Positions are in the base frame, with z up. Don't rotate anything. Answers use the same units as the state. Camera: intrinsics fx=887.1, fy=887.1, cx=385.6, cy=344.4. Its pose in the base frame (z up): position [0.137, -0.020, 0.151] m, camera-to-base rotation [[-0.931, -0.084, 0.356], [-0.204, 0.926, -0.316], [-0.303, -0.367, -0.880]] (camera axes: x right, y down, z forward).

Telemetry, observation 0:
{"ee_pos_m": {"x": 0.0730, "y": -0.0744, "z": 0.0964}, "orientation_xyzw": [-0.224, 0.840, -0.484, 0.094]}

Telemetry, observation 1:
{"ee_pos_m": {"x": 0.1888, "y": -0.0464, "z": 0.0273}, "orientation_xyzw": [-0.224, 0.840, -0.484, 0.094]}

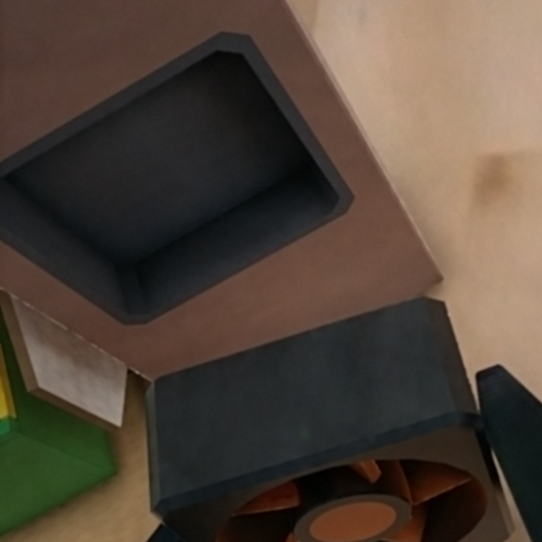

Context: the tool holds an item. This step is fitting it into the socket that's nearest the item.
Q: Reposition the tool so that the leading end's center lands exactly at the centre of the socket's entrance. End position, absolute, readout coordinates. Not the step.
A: {"x": 0.2170, "y": -0.0732, "z": 0.0403}
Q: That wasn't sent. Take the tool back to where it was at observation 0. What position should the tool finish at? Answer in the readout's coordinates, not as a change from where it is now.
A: {"x": 0.0730, "y": -0.0744, "z": 0.0964}
